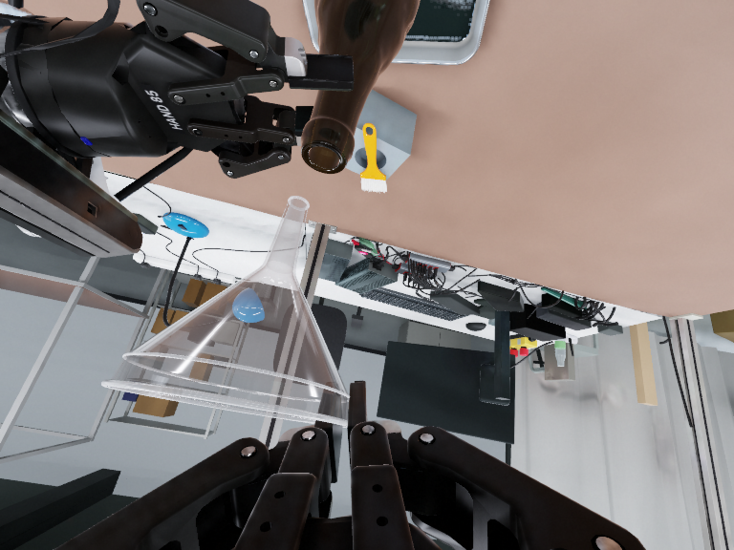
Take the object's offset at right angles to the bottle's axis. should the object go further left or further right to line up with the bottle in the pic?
further right

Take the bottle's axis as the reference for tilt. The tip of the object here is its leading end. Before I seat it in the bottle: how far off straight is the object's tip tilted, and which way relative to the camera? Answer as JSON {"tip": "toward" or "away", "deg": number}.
{"tip": "away", "deg": 5}

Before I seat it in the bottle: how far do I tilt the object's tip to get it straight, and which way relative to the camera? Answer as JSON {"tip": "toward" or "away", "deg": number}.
{"tip": "toward", "deg": 5}

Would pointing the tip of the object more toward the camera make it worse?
No
